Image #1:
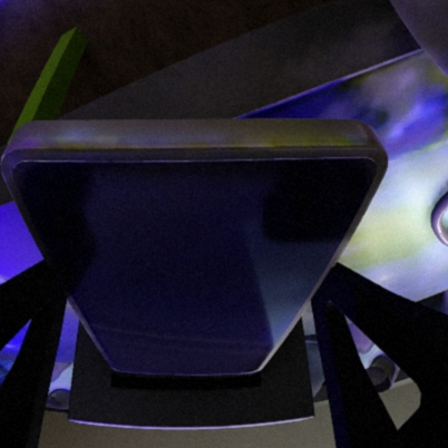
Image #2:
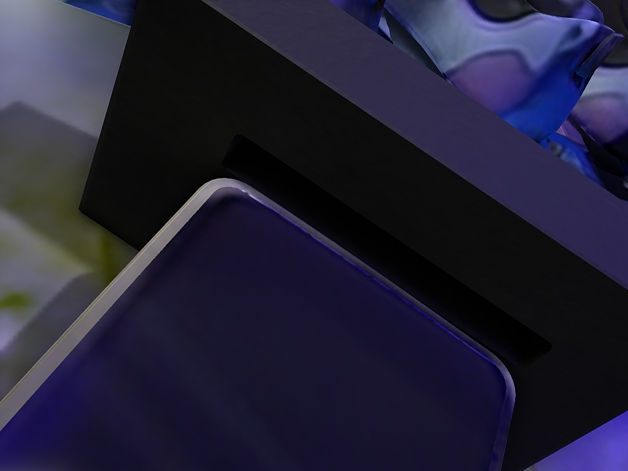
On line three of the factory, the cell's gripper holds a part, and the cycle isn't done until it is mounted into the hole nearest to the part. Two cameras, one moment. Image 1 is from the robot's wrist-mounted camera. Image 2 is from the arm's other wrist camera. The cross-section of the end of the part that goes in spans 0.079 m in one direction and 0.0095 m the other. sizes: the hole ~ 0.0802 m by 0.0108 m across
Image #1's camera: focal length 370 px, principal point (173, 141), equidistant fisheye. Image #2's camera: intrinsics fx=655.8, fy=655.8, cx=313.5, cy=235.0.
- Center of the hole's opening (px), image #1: (186, 380)
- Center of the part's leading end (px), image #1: (186, 367)
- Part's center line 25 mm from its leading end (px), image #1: (187, 355)
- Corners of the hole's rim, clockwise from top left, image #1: (111, 369), (259, 368), (261, 386), (110, 387)
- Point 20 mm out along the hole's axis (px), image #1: (186, 374)
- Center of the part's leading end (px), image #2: (364, 278)
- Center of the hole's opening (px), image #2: (384, 254)
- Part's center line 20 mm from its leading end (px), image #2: (331, 343)
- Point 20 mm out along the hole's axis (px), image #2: (354, 315)
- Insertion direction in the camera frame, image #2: [0.36, -0.56, 0.74]
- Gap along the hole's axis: 2 mm
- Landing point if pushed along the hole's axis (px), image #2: (367, 273)
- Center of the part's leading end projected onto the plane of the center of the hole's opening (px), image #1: (186, 367)
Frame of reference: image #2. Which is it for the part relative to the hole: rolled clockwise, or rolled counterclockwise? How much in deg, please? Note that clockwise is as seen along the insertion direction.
1 degree clockwise
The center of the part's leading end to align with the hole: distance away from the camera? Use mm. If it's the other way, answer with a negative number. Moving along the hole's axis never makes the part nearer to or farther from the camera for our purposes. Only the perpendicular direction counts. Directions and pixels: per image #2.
-7
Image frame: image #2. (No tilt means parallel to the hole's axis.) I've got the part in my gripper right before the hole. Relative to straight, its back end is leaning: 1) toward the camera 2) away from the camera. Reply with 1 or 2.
2
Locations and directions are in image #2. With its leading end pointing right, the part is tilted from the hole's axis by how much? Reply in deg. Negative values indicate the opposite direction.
0
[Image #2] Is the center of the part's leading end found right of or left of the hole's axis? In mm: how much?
1 mm left
